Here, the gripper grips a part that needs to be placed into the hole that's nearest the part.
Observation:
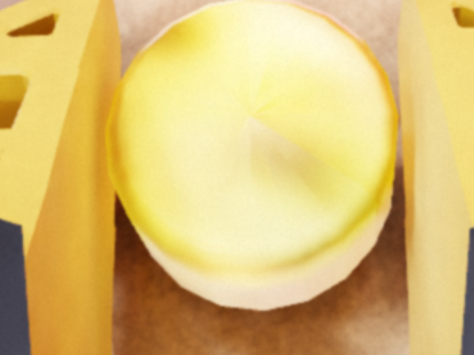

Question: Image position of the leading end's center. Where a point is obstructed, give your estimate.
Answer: (262,173)
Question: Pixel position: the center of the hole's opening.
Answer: (267,171)
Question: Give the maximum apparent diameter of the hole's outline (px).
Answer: 262
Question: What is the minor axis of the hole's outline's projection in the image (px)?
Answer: 250
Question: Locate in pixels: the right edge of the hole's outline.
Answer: (395,171)
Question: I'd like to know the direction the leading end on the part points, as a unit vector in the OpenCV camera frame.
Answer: [0.03, 0.56, 0.83]
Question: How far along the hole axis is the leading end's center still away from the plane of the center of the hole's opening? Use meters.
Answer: Can't tell exactly when looking along the axis: about 0.0000 to 0.0110 m. A look from the side would help.
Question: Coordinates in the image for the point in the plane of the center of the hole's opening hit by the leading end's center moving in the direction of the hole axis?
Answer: (267,172)
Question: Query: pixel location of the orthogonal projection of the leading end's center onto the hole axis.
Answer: (262,172)
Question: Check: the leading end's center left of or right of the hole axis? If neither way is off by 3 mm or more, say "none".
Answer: none
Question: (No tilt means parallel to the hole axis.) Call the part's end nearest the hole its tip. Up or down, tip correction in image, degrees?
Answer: Up 21°
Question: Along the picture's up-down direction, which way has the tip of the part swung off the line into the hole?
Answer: Downward
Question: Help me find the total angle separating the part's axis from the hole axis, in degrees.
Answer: 21
